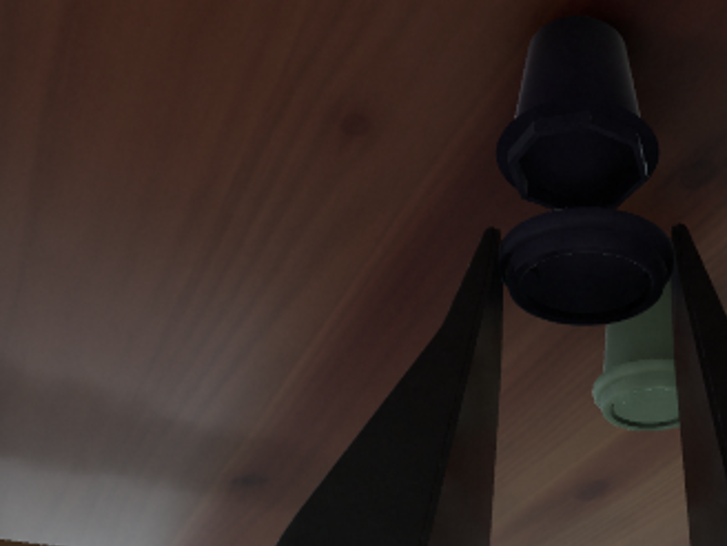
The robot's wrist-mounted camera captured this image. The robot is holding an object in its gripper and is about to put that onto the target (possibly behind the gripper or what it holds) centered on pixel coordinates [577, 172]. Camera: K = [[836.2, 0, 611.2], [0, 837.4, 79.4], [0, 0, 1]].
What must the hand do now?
Swing the object's rear end 2.8° toward the viewer, pivoting on its leading end. Shift the object 2 mm to the left and 5 mm toward the viewer. Then push it straight on.
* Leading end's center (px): (586,257)
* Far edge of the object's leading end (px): (586,301)
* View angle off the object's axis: 58.5°
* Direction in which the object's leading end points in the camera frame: [-0.02, -0.73, 0.69]
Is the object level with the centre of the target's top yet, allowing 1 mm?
No
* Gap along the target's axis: 18 mm
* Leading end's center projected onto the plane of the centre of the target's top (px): (585,187)
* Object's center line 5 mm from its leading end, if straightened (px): (586,278)
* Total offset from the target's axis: 5 mm
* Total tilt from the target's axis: 2.9°
